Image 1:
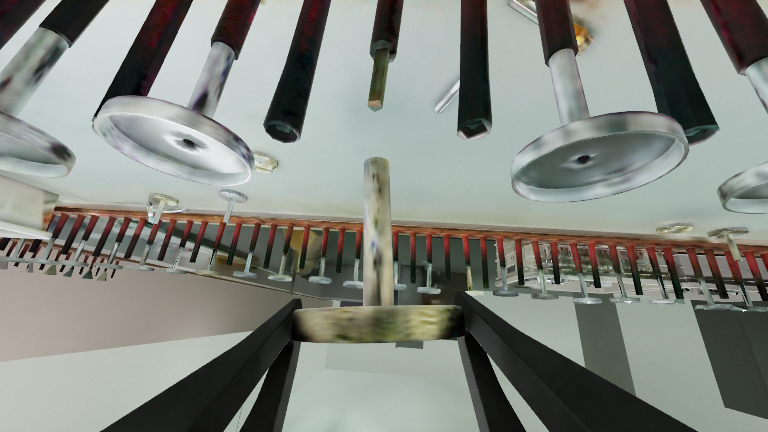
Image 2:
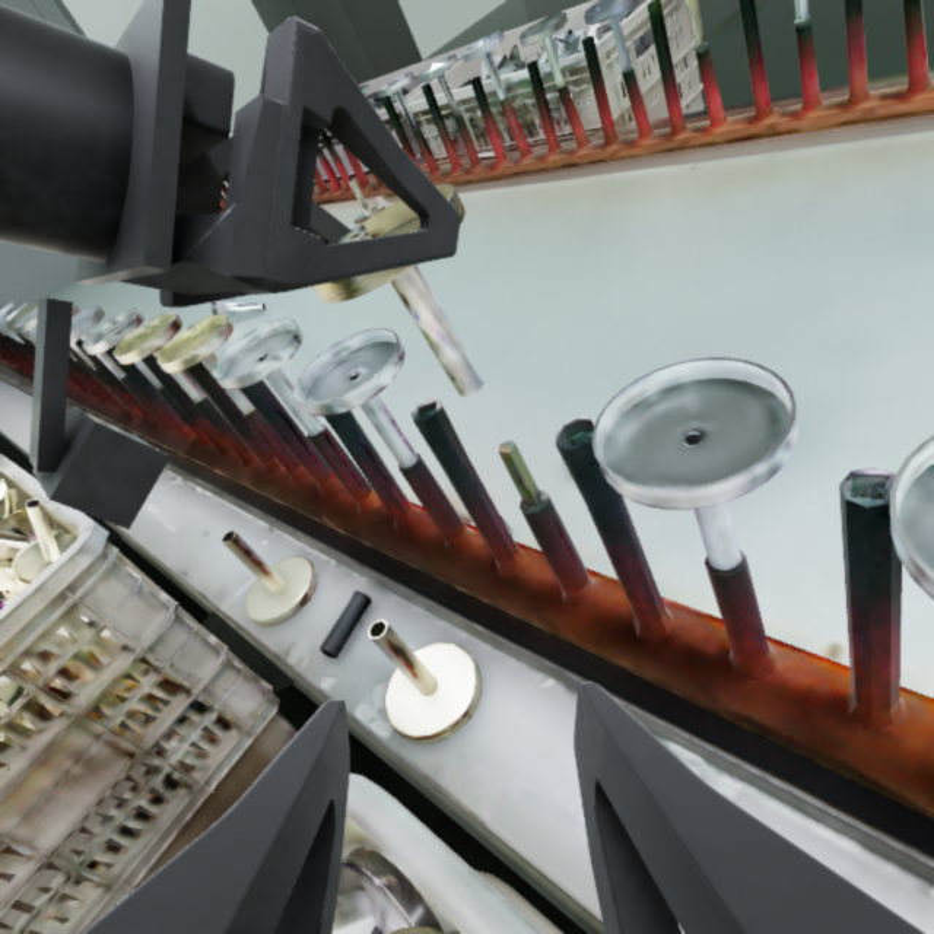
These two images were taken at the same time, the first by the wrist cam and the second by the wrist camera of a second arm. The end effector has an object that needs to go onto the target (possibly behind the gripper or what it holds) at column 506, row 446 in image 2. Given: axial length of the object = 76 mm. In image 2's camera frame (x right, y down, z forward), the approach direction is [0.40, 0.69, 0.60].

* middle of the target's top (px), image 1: (375, 106)
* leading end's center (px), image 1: (376, 163)
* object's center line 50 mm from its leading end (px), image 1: (378, 266)
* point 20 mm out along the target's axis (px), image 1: (372, 137)
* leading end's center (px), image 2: (471, 387)
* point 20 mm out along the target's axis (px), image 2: (489, 414)
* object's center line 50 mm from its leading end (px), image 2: (413, 290)
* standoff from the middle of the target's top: 35.0 mm
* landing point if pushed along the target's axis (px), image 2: (501, 444)
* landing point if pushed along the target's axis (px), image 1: (381, 107)
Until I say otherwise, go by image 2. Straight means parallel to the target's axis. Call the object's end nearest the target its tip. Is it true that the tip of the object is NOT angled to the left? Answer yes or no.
yes
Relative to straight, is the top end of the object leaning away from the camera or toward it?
It leans 4 degrees away from the camera.
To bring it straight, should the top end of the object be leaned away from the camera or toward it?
Lean it 4 degrees toward the camera.
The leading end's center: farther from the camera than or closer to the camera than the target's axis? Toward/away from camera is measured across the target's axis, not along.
farther
